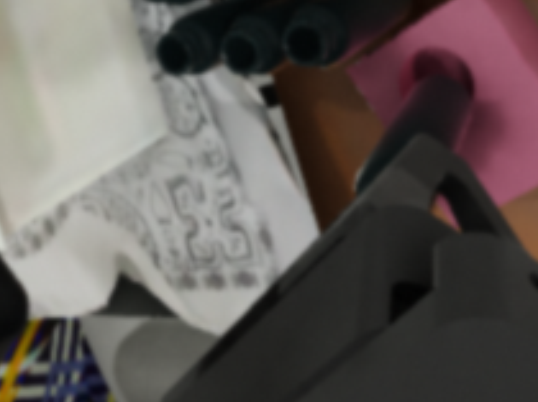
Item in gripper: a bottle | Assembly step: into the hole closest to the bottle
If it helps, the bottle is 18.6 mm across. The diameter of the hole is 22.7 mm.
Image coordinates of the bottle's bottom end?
(440, 105)

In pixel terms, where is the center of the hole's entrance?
(435, 85)

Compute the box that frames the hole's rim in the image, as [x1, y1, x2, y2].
[398, 47, 474, 122]

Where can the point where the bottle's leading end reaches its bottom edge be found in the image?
(439, 135)

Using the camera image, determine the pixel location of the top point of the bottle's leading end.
(440, 74)

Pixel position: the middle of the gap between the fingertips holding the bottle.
(413, 176)

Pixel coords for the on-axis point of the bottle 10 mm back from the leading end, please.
(433, 118)

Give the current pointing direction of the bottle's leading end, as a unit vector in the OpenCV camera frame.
[0.25, -0.34, 0.91]

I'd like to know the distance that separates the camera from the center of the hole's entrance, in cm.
23.3 cm

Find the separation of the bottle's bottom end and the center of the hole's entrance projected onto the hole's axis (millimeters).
5

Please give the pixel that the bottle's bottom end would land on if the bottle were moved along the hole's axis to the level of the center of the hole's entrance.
(445, 99)

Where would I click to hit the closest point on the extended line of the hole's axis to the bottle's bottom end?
(430, 90)

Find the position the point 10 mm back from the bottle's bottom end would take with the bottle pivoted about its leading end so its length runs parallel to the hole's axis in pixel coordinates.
(430, 116)

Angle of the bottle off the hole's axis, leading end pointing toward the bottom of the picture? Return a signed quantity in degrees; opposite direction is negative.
-3

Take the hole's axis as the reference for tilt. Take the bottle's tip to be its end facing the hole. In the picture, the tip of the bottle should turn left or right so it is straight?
right

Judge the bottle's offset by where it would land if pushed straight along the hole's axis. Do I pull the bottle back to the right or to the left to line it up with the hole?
left

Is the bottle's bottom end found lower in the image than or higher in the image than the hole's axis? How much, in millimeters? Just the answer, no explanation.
4 mm lower
